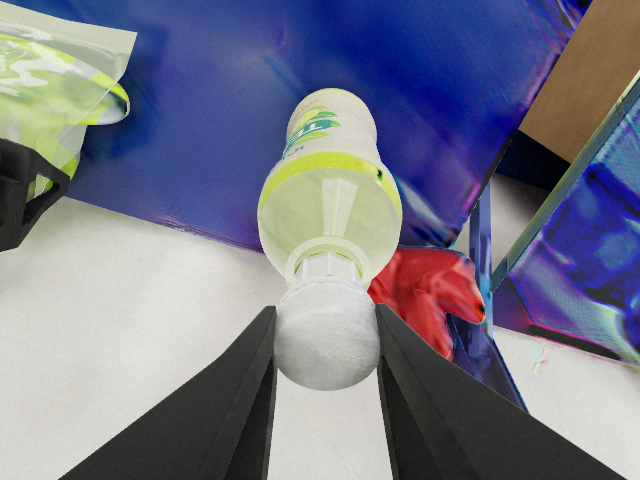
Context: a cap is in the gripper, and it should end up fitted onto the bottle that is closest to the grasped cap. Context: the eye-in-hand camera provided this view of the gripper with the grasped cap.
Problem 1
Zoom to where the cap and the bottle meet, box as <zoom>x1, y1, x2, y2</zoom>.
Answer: <zoom>240, 210, 410, 380</zoom>
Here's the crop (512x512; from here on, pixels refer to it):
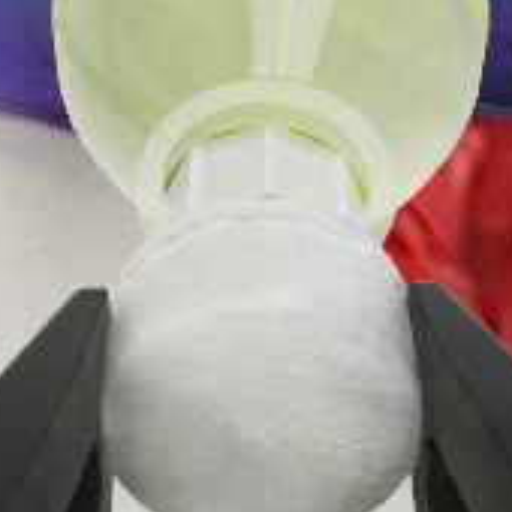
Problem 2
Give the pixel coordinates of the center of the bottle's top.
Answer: (264, 273)
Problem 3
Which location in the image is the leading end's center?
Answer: (260, 323)
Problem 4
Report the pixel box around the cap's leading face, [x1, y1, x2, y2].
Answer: [111, 197, 409, 435]
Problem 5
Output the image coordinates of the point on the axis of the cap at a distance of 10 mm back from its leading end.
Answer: (260, 390)
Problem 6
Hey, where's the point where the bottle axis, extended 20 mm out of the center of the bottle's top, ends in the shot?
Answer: (264, 407)
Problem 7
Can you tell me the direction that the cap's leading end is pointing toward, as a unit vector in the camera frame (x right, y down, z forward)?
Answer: [0.01, -0.46, 0.89]
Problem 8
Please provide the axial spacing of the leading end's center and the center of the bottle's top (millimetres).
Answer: 9.8
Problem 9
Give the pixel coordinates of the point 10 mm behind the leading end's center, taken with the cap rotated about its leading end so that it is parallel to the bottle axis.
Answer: (259, 395)
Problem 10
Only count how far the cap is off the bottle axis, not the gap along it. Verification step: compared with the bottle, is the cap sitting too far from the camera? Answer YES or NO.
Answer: NO
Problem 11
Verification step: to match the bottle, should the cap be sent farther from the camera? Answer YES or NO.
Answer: YES
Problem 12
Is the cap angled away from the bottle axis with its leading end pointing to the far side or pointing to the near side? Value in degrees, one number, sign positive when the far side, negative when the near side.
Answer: 3.7
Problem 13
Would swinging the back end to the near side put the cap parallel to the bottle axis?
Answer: No
